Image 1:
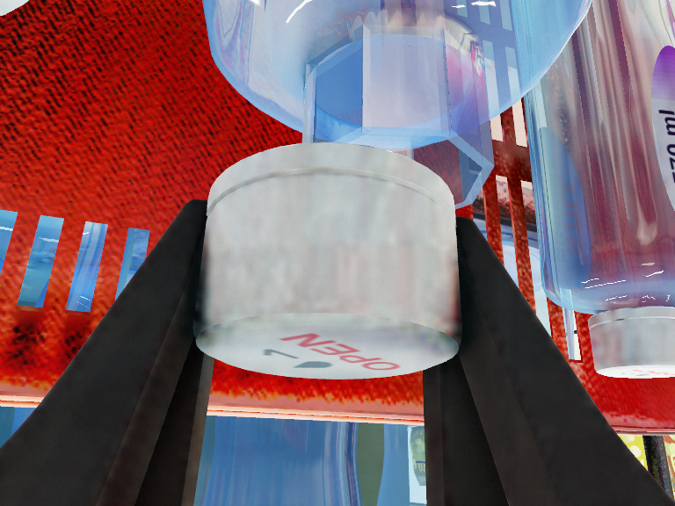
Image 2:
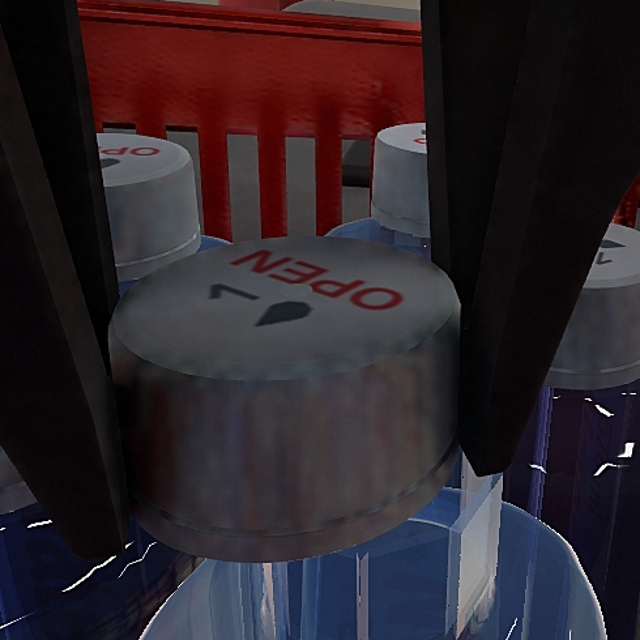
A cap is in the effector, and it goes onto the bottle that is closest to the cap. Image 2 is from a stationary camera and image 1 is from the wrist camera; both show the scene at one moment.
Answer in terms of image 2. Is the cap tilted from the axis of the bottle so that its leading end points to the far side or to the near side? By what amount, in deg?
1° to the near side
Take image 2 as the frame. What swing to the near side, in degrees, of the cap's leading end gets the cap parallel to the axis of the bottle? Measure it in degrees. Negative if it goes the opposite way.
-1
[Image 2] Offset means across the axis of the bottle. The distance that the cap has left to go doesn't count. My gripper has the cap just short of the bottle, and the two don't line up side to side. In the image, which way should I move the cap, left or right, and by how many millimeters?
Right, 8 mm
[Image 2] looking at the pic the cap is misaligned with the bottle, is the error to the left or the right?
to the left
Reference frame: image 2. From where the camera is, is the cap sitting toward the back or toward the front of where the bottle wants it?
front
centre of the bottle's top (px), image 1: [393, 182]
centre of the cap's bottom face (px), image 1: [331, 212]
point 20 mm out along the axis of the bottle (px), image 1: [396, 324]
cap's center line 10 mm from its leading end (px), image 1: [329, 281]
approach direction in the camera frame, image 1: [0.02, -0.92, 0.39]
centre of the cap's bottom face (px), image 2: [303, 455]
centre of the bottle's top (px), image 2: [382, 471]
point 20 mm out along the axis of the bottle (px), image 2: [383, 317]
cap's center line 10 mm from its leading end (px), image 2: [299, 374]
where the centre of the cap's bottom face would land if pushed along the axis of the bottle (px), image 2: [304, 490]
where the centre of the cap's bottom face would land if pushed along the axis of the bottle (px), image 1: [332, 181]
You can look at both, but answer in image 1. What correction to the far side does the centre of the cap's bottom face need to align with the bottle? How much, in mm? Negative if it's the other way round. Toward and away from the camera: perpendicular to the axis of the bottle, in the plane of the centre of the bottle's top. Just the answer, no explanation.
0
